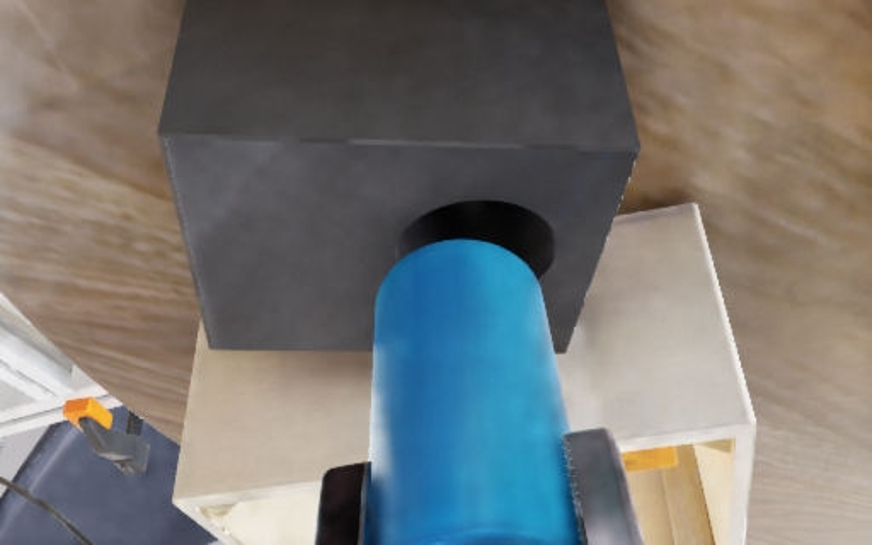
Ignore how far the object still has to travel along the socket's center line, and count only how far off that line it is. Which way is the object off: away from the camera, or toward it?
toward

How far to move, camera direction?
1.9 mm away from the camera.

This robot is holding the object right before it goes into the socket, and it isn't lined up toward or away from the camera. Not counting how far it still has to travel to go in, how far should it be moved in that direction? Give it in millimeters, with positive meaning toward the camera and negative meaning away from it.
-1.9 mm

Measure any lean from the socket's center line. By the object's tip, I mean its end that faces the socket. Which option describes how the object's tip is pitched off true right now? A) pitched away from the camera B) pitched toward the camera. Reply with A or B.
A

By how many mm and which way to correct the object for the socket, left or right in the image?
3.8 mm right
